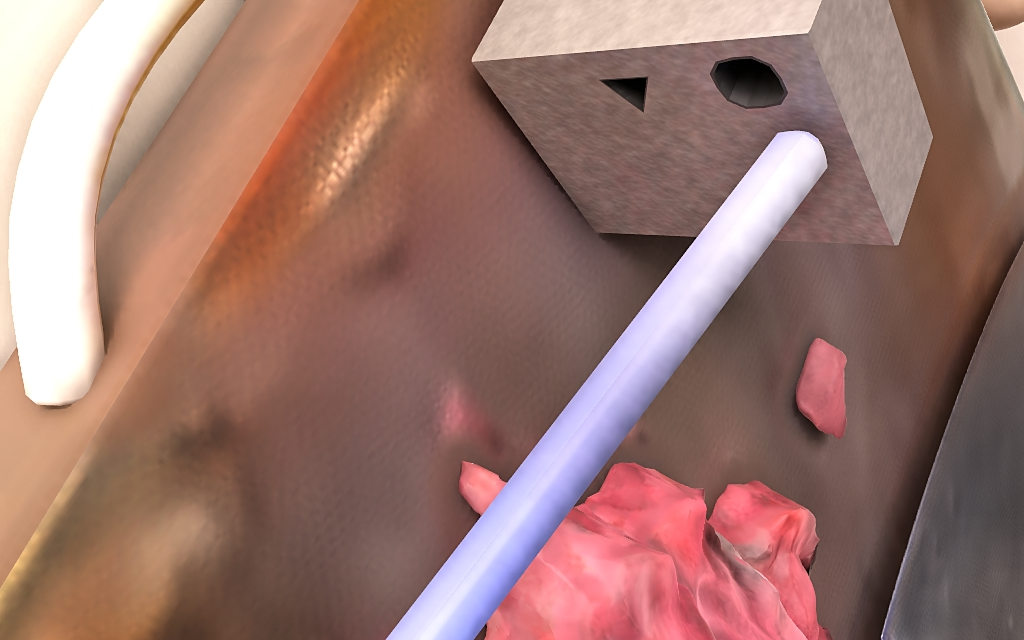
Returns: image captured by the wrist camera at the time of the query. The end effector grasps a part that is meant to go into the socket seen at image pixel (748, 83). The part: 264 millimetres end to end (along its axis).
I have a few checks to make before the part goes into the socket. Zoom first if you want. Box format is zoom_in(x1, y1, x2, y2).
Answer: zoom_in(584, 0, 1024, 440)
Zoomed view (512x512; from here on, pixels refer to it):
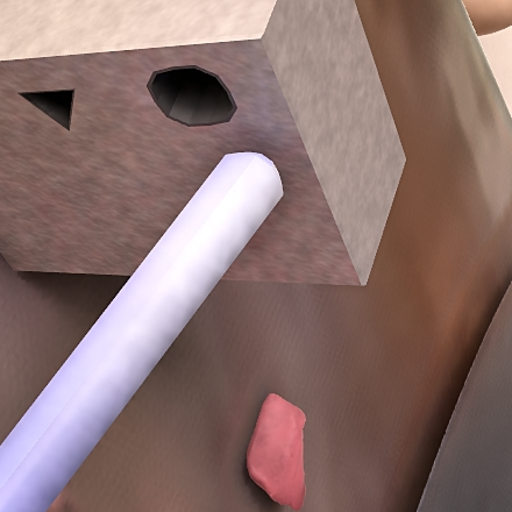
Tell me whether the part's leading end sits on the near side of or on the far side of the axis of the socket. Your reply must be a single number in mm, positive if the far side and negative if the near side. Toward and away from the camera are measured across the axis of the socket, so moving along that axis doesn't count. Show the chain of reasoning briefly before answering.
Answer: Leading end at (257, 170), socket at (191, 96)
Gap along the axis ≈ 3.0 mm
Pushed straight in, it lands at (265, 149)
Its miss has a component of 25.1 px to the far side
Scale that way ≈ 5.99 px/mm
Offset = 25.1 / 5.99 = 4.2 mm
=> 4.2
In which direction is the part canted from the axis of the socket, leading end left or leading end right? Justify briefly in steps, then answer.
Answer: Leading end at (257, 170)
30 mm back along its center line: (102, 374)
If it were straight, that would be at (167, 409)
The difference has a component of 73.3 px left
At about 10.35 px/mm, that's 73.3 / 10.35 = 7.1 mm
Its back end leans asin(7.1 / 30) = 14° that way, so its leading end points right
=> Right
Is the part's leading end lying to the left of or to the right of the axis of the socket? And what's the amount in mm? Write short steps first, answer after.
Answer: Leading end at (257, 170), socket at (191, 96)
Gap along the axis ≈ 3.0 mm
Pushed straight in, it lands at (265, 149)
Its miss has a component of 88.4 px right
Scale that way ≈ 9.51 px/mm
Offset = 88.4 / 9.51 = 9.3 mm
=> Right, 9.3 mm
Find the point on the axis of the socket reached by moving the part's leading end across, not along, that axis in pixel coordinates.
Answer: (182, 118)
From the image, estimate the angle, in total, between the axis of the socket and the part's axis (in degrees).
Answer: 14 degrees
